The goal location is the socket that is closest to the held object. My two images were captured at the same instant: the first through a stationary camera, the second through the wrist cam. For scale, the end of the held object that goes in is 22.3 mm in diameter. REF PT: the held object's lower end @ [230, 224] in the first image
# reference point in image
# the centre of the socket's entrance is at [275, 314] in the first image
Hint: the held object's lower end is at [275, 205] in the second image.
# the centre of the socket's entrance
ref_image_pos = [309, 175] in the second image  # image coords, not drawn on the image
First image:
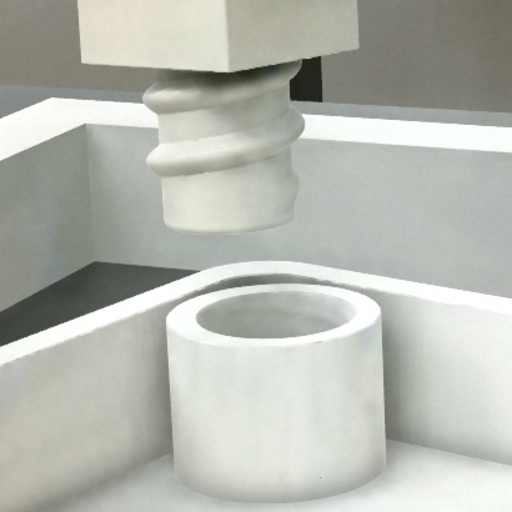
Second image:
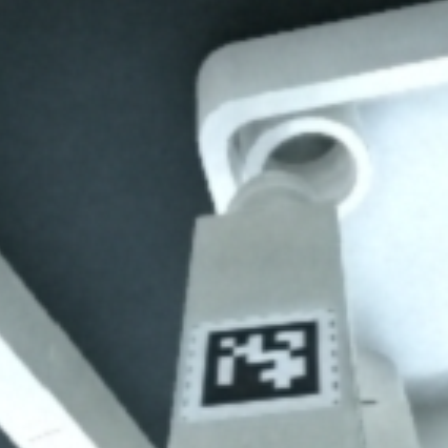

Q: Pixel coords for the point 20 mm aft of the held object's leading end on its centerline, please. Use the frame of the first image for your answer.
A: [223, 94]

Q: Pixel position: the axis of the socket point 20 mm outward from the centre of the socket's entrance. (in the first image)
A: [269, 187]

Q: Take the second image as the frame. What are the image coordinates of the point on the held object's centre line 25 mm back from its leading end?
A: [276, 263]

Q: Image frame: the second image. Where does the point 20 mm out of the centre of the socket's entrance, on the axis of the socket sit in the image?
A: [317, 220]

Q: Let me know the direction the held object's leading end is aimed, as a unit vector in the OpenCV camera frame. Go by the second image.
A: [-0.03, -0.58, 0.81]

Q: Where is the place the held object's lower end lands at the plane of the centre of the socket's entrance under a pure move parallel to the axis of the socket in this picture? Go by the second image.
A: [272, 177]

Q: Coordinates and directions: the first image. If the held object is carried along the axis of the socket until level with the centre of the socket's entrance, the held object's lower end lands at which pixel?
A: [234, 303]

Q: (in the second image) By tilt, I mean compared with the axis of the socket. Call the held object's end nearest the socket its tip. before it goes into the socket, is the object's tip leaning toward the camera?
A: no

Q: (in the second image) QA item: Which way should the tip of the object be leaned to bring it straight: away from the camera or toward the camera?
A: The tip should be leaned 3° toward the camera.

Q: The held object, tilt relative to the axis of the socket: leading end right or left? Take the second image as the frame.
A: right
